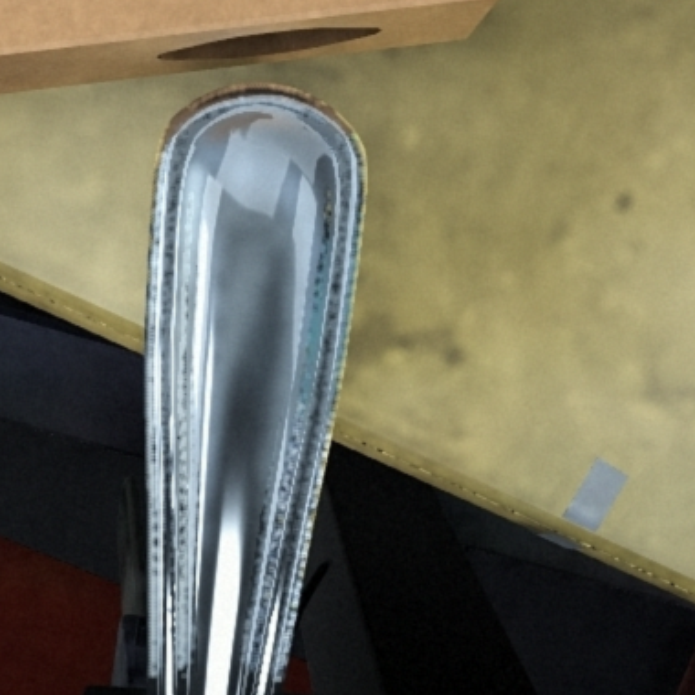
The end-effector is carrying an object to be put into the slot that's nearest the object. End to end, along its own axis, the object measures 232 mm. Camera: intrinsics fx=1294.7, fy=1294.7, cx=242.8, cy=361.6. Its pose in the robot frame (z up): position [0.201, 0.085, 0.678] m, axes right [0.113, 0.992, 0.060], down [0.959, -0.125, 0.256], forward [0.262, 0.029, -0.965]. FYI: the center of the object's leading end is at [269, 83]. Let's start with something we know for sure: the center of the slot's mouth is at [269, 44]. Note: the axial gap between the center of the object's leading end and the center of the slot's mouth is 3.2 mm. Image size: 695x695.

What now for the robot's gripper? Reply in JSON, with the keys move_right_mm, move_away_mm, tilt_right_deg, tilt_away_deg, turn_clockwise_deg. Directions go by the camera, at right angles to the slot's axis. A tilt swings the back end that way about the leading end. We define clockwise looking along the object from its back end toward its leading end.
{"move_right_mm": 0.4, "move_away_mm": -2.6, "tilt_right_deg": 13, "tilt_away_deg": 1, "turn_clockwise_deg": 0}
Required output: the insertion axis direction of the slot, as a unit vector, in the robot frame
[-0.97, 0.00, -0.26]
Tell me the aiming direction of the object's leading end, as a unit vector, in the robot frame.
[-0.94, 0.22, -0.24]
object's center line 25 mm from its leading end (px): [245, 337]
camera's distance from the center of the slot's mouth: 12.8 cm
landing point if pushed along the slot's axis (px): [265, 50]
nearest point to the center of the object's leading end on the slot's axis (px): [273, 77]
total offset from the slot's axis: 3 mm
